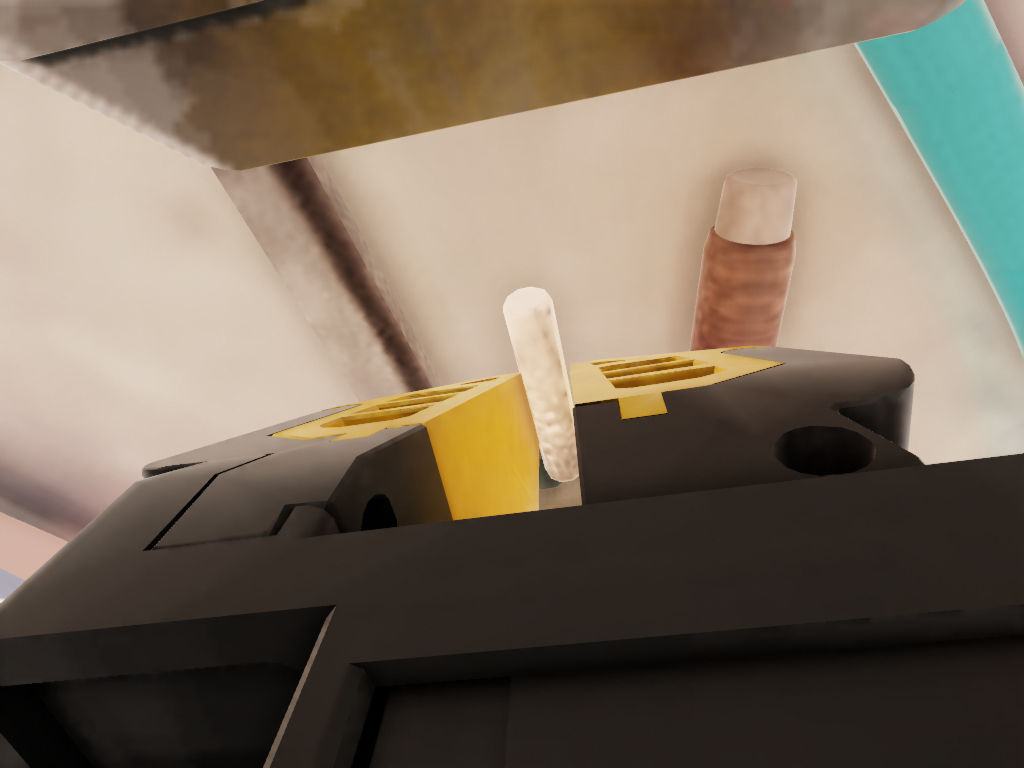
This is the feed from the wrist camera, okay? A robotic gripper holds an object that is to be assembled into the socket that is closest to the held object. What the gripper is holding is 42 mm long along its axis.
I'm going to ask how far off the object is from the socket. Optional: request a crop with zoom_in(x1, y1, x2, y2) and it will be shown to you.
zoom_in(470, 320, 670, 520)
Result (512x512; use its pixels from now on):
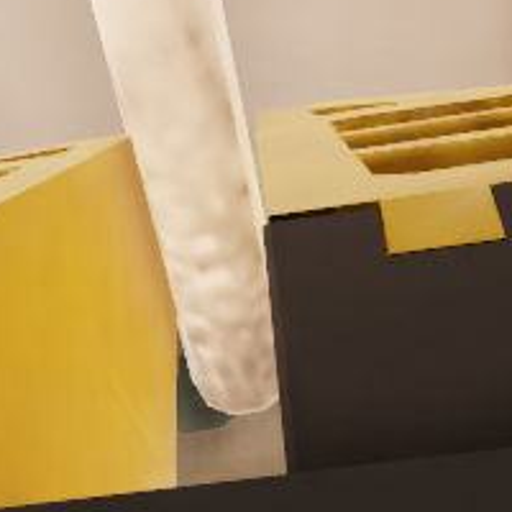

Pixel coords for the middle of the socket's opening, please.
(198, 390)

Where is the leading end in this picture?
(245, 383)

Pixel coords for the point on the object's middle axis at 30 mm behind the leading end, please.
(178, 93)

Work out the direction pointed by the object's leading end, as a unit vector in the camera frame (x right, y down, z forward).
[0.20, 0.73, 0.65]

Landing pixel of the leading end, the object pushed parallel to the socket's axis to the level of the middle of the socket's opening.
(250, 406)

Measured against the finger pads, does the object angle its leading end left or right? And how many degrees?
0°

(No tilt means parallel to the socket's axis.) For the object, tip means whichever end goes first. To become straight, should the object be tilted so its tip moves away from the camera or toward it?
It should be tilted so its tip moves toward the camera.

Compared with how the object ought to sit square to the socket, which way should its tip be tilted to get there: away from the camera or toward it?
Toward it

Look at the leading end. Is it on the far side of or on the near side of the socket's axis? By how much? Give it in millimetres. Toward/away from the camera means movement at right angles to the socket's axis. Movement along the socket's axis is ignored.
Near side, 3 mm

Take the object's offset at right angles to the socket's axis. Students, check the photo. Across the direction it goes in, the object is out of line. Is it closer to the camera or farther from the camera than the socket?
Closer

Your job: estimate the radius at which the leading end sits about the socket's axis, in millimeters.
5 mm
